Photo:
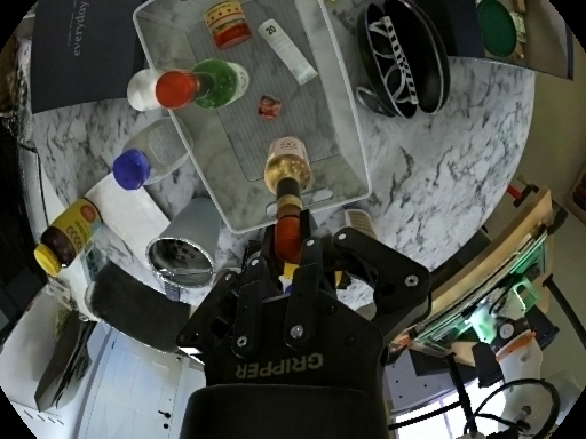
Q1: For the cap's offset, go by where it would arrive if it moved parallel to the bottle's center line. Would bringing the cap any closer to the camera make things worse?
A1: No

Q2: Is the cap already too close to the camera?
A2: No
